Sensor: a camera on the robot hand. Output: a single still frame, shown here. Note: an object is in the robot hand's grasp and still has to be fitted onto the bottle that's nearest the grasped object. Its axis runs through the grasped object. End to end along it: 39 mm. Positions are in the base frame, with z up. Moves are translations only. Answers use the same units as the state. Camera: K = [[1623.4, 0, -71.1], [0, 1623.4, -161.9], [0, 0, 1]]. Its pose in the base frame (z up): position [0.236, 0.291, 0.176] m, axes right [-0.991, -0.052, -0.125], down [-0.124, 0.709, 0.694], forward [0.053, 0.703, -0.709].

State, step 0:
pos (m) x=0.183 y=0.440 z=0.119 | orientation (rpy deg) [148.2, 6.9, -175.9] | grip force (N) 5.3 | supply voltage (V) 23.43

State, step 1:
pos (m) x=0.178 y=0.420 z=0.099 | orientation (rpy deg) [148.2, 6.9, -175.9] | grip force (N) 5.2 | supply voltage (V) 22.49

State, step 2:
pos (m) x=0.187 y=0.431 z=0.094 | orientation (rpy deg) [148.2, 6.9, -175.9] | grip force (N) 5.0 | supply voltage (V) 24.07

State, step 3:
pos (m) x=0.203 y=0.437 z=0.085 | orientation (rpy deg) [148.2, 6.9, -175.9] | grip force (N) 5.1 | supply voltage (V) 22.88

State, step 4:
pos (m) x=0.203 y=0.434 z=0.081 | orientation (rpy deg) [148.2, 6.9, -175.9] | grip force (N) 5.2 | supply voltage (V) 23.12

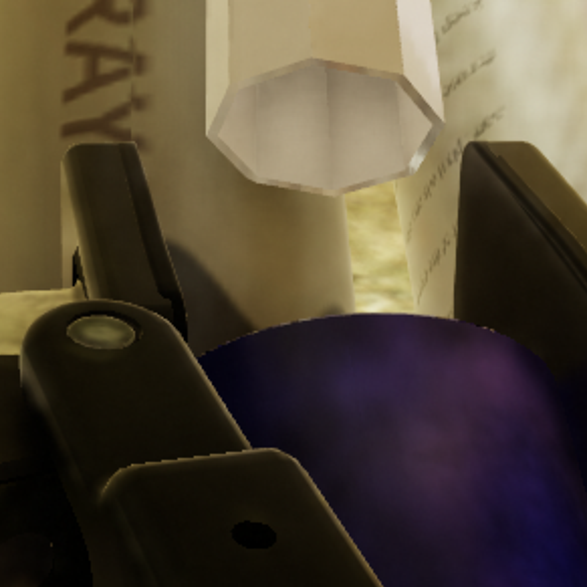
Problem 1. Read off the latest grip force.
5.2 N
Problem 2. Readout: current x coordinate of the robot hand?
0.203
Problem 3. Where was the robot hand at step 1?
x=0.178 y=0.420 z=0.099
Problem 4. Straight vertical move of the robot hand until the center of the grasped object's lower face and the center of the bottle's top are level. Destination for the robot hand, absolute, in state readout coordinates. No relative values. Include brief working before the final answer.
Now at x=0.203 y=0.434 z=0.081
Move by x=0.000 y=0.000 z=-0.031
x: 0.203 + 0.000 = 0.203
y: 0.434 + 0.000 = 0.434
z: 0.081 - 0.031 = 0.050
Answer: x=0.203 y=0.434 z=0.050
